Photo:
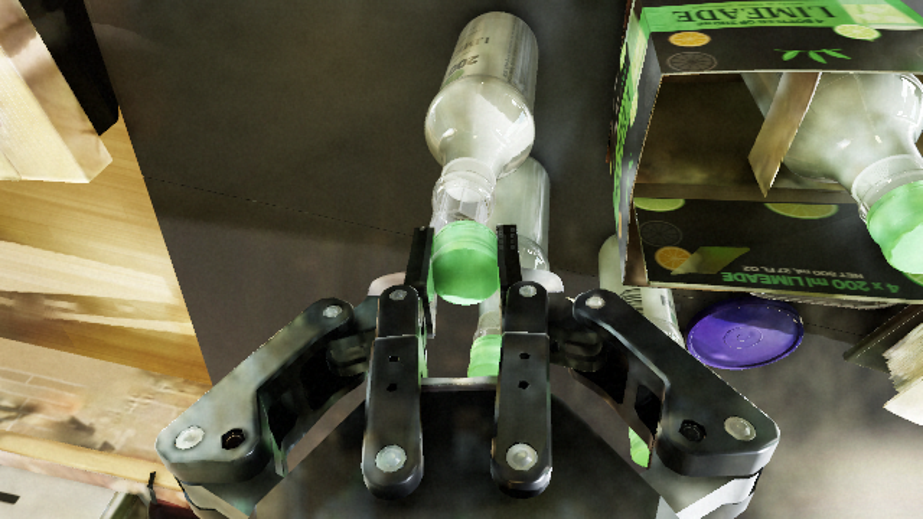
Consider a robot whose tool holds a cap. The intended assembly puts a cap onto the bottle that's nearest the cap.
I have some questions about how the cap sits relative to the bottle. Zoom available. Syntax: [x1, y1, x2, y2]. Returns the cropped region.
[400, 170, 550, 320]
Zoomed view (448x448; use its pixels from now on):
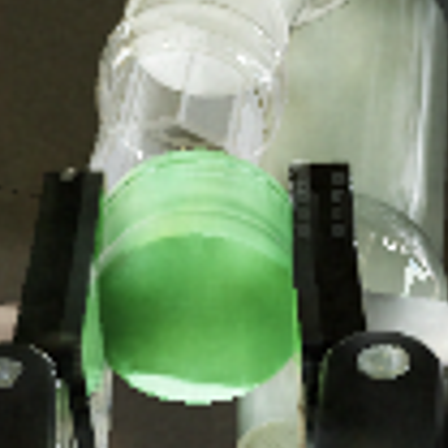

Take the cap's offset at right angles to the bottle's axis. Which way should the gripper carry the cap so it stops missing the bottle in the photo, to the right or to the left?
It should carry it to the left.

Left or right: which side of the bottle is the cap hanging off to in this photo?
right

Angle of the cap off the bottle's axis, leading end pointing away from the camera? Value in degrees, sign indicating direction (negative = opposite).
9

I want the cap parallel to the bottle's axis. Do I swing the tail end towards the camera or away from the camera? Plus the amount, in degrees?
9 degrees away

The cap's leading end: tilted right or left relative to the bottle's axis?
left

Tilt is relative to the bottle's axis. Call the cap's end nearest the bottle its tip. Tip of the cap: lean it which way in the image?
Right

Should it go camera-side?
Yes.

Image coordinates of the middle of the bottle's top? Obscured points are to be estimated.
(171, 179)

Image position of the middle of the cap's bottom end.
(197, 234)

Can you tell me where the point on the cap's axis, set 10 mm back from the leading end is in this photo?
(197, 283)

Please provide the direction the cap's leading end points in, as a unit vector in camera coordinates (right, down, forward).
[0.01, -0.60, 0.80]

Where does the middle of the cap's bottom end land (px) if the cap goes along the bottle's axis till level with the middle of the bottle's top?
(201, 215)

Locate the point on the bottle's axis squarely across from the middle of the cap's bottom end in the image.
(167, 199)
